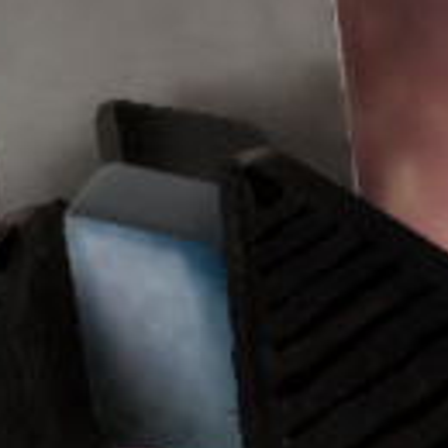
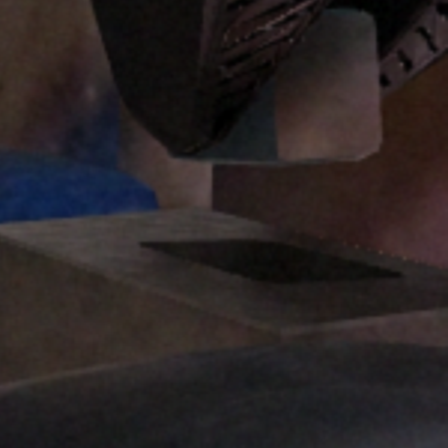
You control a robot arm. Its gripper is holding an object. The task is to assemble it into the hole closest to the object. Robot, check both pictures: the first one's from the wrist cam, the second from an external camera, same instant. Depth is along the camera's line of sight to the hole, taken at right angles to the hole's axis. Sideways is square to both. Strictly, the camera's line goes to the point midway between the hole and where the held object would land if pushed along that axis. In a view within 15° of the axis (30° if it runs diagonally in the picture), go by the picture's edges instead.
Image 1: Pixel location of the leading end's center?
[190, 270]
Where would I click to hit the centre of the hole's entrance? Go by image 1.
[201, 219]
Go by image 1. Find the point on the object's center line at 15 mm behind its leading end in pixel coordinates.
[163, 340]
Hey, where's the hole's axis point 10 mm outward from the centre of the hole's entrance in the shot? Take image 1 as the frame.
[191, 266]
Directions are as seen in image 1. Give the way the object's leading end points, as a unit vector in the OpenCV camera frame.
[0.15, -0.20, 0.97]
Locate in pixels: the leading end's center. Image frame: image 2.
[269, 161]
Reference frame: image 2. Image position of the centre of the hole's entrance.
[264, 258]
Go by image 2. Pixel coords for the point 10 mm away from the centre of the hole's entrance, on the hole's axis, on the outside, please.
[268, 168]
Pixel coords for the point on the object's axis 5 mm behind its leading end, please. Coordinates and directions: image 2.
[266, 115]
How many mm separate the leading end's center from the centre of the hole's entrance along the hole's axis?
10.9 mm
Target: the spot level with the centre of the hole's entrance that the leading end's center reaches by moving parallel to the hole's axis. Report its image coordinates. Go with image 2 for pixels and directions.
[265, 258]
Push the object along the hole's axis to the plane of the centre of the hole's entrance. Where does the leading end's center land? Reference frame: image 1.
[201, 219]
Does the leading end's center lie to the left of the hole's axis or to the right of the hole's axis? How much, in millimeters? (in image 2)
0.0 mm
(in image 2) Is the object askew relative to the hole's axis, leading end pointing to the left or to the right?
right
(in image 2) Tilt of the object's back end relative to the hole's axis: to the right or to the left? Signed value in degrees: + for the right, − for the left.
-5.3
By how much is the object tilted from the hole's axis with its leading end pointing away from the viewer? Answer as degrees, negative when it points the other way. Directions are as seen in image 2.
-4.1
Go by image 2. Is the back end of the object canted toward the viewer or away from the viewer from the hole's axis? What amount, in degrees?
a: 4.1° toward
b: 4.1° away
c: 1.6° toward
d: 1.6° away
b
